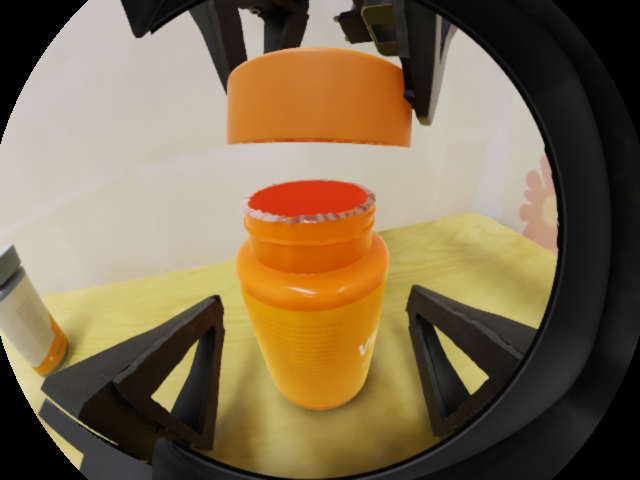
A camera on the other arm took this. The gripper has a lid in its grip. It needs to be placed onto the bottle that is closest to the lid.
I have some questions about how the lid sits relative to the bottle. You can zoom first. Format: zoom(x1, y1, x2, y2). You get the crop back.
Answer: zoom(120, 20, 410, 310)
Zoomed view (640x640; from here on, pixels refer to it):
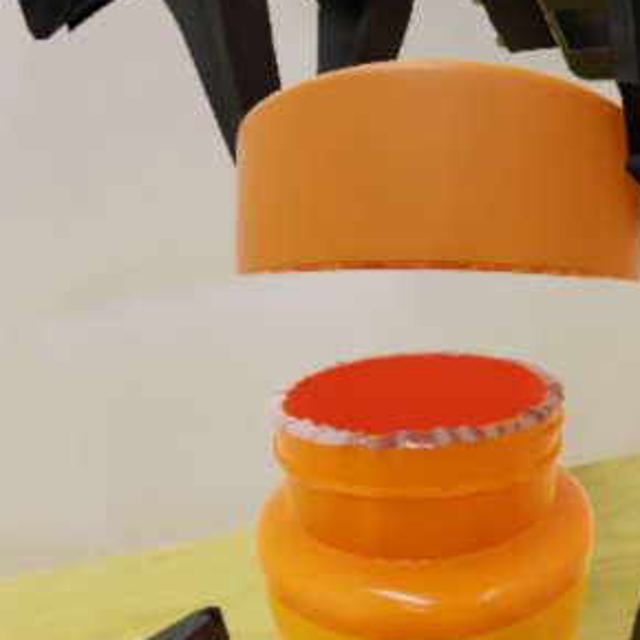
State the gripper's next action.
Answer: Swing the lid's back end 3° to the left and 4° toward the viewer, pivoting on its leading end. Move the lid 4 mm to the left. Then slide it straight on.
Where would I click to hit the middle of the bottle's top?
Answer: (416, 382)
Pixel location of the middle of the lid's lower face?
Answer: (438, 268)
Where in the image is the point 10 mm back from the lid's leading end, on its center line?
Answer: (440, 192)
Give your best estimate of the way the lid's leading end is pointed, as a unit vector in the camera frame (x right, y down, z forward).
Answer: [-0.02, 0.91, 0.41]
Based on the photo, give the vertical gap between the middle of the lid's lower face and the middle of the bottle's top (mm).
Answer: 15
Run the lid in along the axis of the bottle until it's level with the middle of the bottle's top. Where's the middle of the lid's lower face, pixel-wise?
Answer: (442, 381)
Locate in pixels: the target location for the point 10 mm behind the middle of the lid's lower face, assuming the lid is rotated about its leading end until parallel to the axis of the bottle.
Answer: (435, 192)
